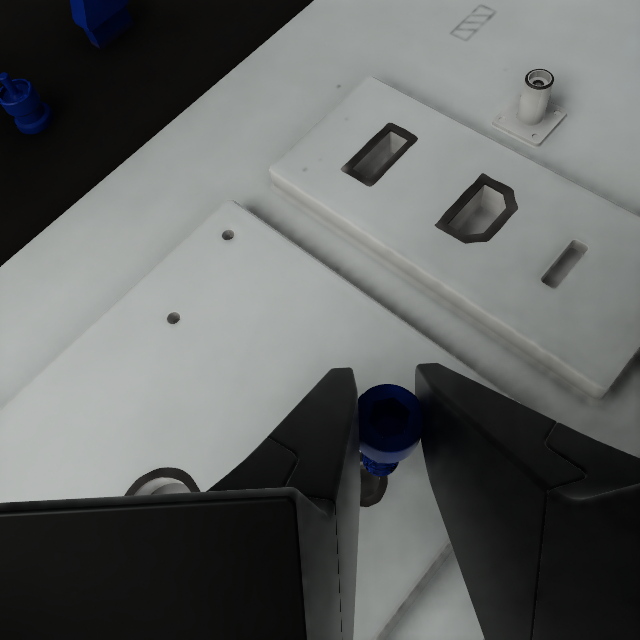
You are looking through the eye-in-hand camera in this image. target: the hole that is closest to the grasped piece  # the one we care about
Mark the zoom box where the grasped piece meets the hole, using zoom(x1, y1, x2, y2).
zoom(330, 390, 470, 530)
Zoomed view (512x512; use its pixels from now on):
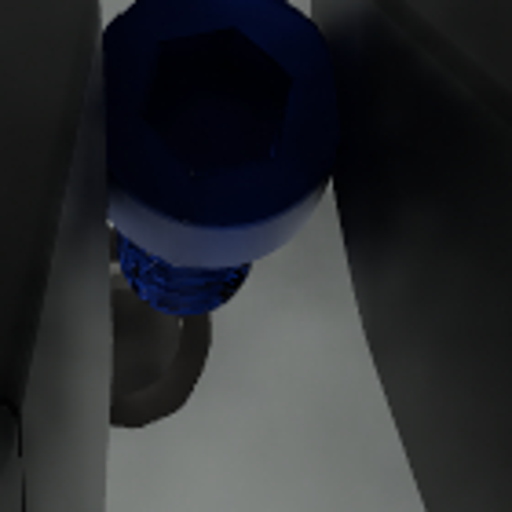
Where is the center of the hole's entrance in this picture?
(113,326)
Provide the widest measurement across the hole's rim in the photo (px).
138 px
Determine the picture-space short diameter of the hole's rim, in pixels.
134 px
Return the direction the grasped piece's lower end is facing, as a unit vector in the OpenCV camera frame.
[0.04, 0.46, 0.89]
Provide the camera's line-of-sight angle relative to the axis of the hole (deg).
11.6 deg
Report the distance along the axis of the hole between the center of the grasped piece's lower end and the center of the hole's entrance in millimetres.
Unclear from nearly end-on: about 11 to 27 mm. A look from the side would settle it.
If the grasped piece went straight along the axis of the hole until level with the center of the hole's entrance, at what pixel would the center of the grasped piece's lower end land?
(190,294)
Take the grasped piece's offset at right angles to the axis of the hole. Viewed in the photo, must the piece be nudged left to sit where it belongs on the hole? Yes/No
Yes
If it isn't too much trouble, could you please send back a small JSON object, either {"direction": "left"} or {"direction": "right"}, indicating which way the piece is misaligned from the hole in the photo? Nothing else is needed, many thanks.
{"direction": "right"}
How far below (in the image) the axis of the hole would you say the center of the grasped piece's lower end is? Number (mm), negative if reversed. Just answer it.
-2
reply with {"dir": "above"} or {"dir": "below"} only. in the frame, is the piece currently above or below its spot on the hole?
{"dir": "above"}
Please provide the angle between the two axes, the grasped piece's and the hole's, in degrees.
5.2 deg
